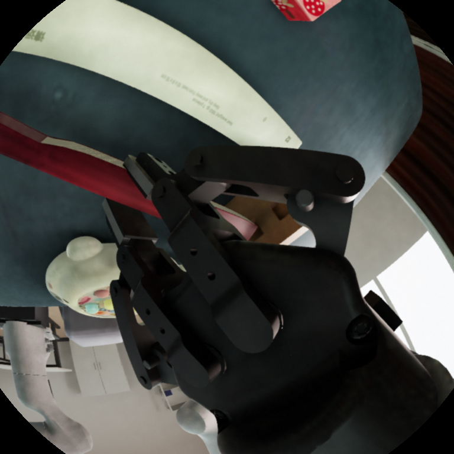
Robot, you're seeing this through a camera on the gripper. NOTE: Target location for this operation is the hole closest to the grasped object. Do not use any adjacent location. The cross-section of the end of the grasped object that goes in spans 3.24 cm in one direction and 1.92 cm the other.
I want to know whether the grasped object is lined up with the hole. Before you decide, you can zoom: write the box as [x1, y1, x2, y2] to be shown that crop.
[200, 170, 300, 270]
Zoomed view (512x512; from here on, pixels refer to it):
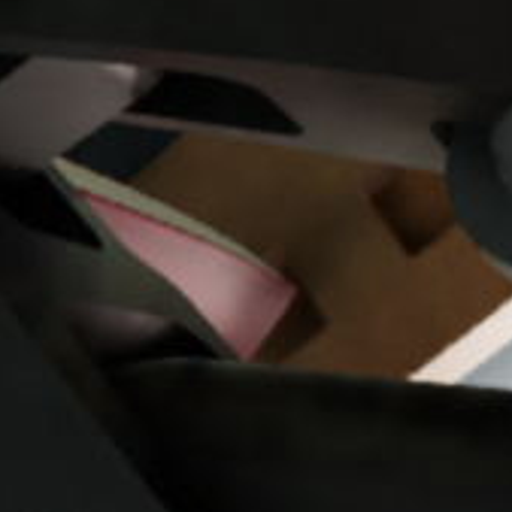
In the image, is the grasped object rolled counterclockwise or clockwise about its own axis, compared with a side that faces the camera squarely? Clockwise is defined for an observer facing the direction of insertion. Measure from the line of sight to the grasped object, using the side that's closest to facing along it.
clockwise
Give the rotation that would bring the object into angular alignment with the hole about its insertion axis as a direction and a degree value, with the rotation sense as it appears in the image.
clockwise 17.7 deg
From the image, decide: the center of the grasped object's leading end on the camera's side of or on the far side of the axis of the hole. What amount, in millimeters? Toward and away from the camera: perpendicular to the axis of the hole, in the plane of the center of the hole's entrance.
camera's side, 3 mm
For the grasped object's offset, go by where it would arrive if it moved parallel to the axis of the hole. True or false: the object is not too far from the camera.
True
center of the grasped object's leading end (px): (226, 327)
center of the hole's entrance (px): (239, 333)
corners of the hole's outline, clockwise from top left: (158, 340), (277, 244), (328, 325), (201, 423)
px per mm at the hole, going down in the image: 4.4
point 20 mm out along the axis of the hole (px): (194, 313)
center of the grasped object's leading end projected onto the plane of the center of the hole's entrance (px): (249, 337)
